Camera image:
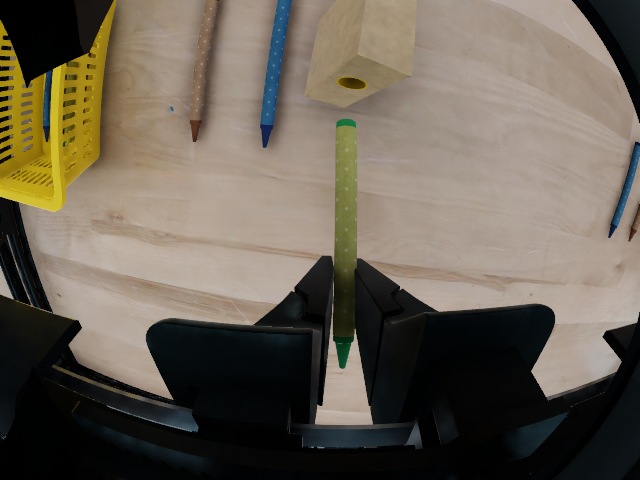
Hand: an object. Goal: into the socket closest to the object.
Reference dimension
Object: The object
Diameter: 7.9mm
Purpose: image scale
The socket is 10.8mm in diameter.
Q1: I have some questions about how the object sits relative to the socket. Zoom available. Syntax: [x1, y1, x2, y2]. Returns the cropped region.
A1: [260, 40, 450, 230]
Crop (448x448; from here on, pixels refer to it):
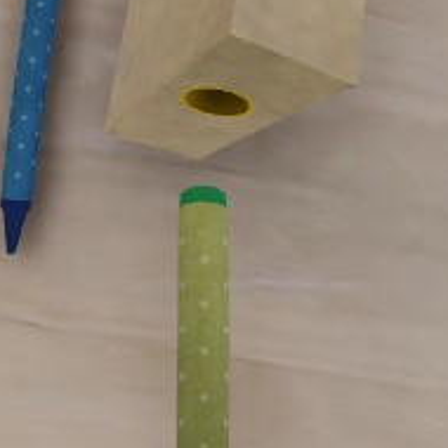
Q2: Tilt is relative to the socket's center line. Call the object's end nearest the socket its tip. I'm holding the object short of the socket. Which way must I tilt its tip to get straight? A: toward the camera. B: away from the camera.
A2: A
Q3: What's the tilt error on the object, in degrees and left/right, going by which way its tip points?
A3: 8° left
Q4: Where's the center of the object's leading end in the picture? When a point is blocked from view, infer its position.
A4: (203, 194)
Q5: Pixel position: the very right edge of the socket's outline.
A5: (249, 108)
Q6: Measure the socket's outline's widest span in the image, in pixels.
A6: 67
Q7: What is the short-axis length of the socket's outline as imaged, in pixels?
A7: 25
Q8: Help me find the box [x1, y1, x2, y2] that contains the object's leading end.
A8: [179, 184, 226, 203]
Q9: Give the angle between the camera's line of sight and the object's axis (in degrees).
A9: 66
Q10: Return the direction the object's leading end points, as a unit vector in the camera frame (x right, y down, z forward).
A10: [0.02, -1.00, 0.02]
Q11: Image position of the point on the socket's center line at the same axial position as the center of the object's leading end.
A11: (202, 194)
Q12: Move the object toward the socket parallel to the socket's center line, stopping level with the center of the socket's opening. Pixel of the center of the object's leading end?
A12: (217, 102)
